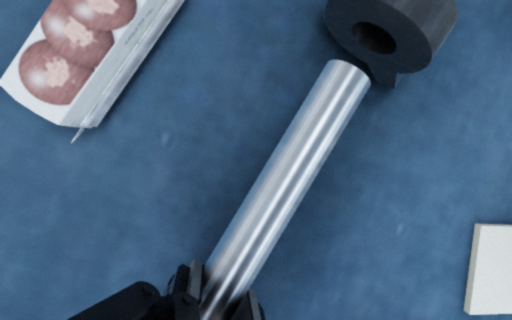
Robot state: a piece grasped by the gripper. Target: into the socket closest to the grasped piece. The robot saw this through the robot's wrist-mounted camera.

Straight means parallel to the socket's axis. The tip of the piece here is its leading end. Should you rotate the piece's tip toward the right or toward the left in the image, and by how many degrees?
Toward the right, 2°
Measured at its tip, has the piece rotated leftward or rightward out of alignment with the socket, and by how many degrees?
Leftward, 2°
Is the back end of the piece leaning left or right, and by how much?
Right, 2°
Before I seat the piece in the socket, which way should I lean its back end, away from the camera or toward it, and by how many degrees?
Away from the camera, by 2 degrees.
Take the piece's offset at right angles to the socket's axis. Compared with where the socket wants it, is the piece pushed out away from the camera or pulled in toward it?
Pulled in
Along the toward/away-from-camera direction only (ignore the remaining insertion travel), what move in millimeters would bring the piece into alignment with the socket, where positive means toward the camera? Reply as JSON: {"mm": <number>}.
{"mm": -10.9}
